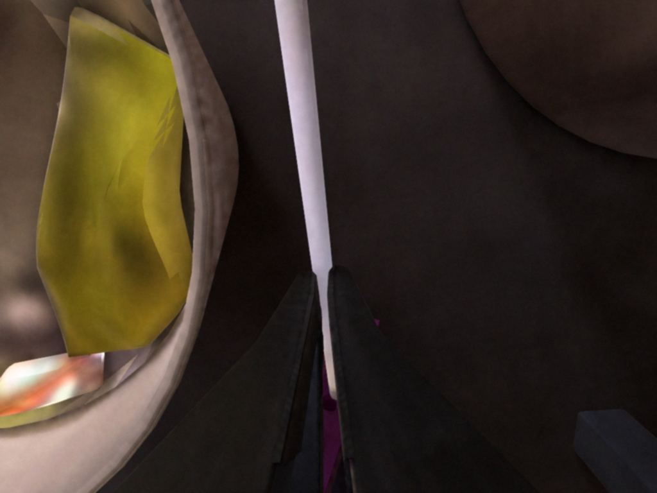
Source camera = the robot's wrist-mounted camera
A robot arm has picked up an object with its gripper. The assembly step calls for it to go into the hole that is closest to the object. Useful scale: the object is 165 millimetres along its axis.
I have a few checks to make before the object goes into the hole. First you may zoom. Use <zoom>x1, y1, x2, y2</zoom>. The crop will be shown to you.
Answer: <zoom>300, 350, 400, 450</zoom>
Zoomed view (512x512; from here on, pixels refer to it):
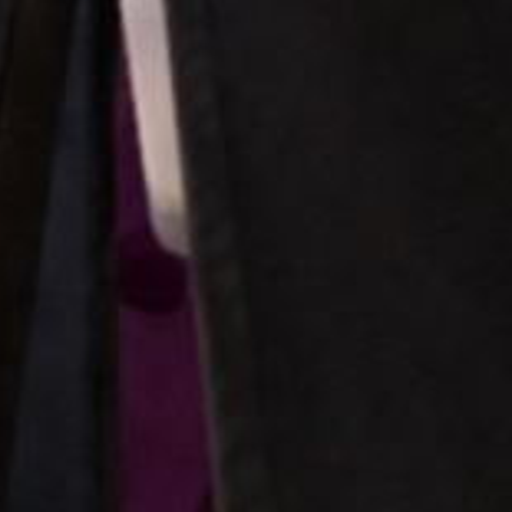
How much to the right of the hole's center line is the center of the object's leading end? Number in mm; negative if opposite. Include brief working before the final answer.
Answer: Leading end at [189, 225], hole at [154, 268]
Gap along the axis ≈ 4.3 mm
Pushed straight in, it lands at [189, 245]
Its miss has a component of 34.6 px right
Scale that way ≈ 12.17 px/mm
Offset = 34.6 / 12.17 = 2.8 mm
So: 2.8
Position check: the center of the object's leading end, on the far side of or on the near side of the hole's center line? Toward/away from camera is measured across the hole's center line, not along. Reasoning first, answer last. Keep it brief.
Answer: Leading end at [189, 225], hole at [154, 268]
Gap along the axis ≈ 4.3 mm
Pushed straight in, it lands at [189, 245]
Its miss has a component of 23.2 px to the far side
Scale that way ≈ 12.31 px/mm
Offset = 23.2 / 12.31 = 1.9 mm
So: far side
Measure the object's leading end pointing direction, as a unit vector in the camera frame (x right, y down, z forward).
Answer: [0.06, 0.69, 0.72]
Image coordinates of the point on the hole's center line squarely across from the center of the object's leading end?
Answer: [154, 249]
